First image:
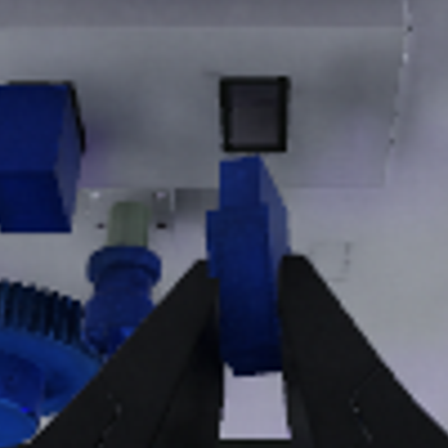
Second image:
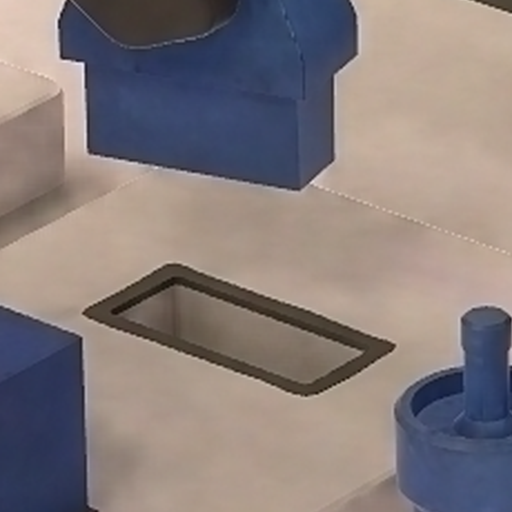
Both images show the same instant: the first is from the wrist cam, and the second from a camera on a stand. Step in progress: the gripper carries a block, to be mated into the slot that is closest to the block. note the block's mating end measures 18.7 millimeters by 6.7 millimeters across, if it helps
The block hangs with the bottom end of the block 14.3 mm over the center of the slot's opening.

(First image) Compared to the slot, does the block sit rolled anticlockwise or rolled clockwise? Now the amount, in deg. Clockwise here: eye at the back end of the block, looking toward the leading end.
Anticlockwise, 15°
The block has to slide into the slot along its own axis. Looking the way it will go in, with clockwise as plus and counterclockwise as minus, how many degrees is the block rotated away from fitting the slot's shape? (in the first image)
-15°
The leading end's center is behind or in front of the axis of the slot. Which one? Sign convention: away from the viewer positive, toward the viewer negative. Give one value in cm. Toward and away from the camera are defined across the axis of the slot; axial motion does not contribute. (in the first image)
-0.3
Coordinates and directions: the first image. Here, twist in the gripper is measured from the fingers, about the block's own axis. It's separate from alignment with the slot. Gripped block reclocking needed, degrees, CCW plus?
-11°
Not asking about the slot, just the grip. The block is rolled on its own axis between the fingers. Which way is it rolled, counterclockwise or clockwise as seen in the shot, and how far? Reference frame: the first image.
Counterclockwise, 11°
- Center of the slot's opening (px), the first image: (254, 117)
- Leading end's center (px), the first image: (255, 187)
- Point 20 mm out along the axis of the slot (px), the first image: (254, 230)
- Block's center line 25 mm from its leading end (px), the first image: (255, 352)
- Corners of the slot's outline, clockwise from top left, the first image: (228, 83), (280, 83), (278, 149), (230, 149)
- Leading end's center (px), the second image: (211, 157)
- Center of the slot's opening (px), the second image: (240, 329)
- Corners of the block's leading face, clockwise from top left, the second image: (86, 153), (123, 122), (335, 160), (300, 192)
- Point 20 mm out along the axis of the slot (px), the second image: (236, 102)
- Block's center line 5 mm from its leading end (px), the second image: (209, 99)
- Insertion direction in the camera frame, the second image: [0.02, 0.90, 0.44]
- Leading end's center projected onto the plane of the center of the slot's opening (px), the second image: (213, 318)
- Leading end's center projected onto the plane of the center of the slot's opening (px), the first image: (255, 108)
